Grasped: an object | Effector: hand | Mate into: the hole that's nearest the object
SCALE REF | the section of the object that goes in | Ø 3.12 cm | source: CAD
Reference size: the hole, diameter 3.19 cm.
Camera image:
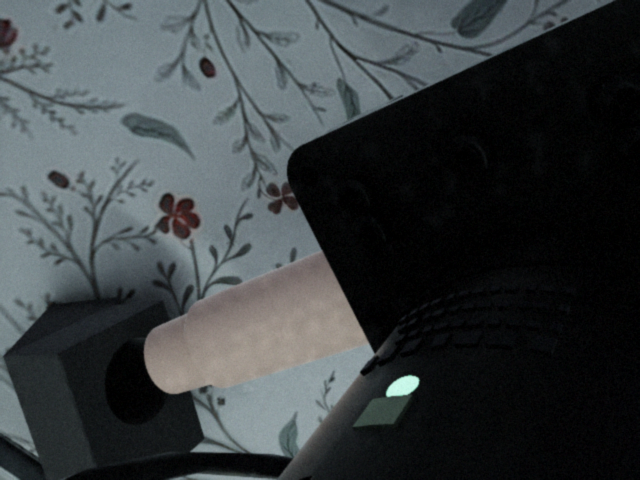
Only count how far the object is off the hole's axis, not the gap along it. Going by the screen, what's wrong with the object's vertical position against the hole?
It's high

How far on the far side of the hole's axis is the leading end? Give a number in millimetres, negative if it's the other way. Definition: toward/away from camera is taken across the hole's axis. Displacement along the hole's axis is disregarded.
-5.6

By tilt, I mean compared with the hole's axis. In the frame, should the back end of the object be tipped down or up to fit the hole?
down

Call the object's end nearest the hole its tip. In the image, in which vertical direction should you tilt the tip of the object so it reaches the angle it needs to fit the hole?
Up

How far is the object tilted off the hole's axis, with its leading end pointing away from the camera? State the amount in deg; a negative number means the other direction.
-5

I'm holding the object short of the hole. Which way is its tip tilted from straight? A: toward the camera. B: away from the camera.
A
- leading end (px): (167, 360)
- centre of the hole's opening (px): (140, 380)
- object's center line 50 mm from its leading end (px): (286, 317)
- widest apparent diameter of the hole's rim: 88 px
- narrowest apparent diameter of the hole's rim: 65 px
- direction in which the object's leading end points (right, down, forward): [-0.87, 0.35, 0.35]
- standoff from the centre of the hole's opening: 19.4 mm
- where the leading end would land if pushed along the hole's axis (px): (129, 361)
